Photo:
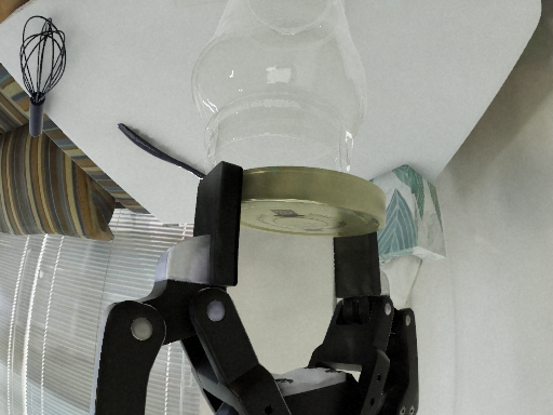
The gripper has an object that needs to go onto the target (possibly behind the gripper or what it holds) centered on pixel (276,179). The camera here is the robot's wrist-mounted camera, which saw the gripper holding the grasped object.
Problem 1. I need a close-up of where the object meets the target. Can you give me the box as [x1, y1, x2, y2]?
[140, 0, 470, 330]
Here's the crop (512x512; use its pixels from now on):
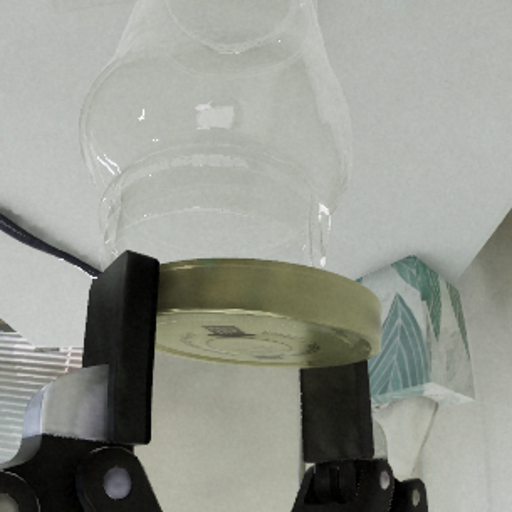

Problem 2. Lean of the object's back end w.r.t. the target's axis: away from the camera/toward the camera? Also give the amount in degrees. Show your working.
Leading end at [250, 306]
10 mm back along its center line: [247, 345]
If it were straight, that would be at [249, 343]
The difference has a component of 2.4 px away from the camera
At about 1.44 px/mm, that's 2.4 / 1.44 = 1.7 mm
Its back end leans asin(1.7 / 10) = 10° that way, so its leading end points toward the camera
So: Away, 10 degrees

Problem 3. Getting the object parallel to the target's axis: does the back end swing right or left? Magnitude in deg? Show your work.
Leading end at [250, 306]
10 mm back along its center line: [247, 345]
If it were straight, that would be at [249, 343]
The difference has a component of 1.7 px left
At about 4.05 px/mm, that's 1.7 / 4.05 = 0.4 mm
Its back end leans asin(0.4 / 10) = 2° that way, so its leading end points right
So: Right, 2 degrees

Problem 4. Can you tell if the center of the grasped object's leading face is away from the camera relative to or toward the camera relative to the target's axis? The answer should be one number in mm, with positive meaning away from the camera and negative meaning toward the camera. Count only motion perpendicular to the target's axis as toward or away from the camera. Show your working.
Leading end at [250, 306], target at [210, 278]
Gap along the axis ≈ 7.5 mm
Pushed straight on, it lands at [251, 281]
Its miss has a component of 1.3 px away from the camera
Scale that way ≈ 1.86 px/mm
Offset = 1.3 / 1.86 = 0.7 mm
So: 0.7
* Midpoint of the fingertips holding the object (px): [246, 289]
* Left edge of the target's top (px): [101, 274]
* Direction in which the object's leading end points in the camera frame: [0.09, -0.97, 0.23]
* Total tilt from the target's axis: 10 degrees
